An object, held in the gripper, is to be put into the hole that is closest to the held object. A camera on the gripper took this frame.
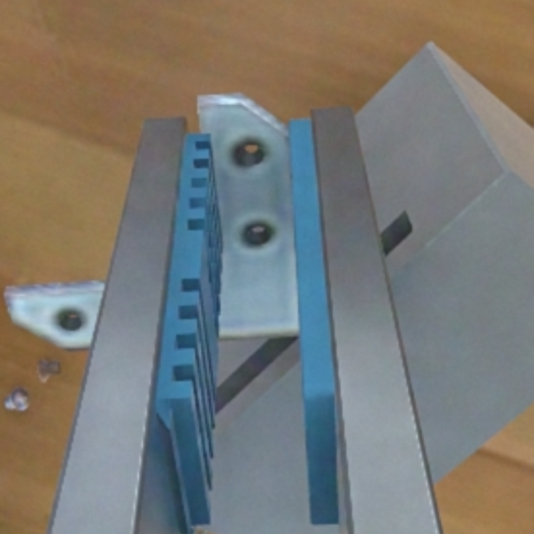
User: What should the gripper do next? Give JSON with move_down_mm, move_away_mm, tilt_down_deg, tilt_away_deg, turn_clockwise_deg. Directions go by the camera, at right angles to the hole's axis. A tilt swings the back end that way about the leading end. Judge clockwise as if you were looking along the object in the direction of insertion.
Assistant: {"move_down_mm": 0.3, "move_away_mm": 5.0, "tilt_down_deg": -1, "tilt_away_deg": 0, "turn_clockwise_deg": -7}
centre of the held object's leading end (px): (308, 331)
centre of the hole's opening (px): (296, 326)
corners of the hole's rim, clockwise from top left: (192, 410), (405, 209), (413, 230), (193, 436)
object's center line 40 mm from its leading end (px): (102, 206)
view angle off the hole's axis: 59°
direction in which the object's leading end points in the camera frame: [0.73, 0.55, 0.40]
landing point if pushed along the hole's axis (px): (311, 333)
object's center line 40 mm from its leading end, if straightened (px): (103, 204)
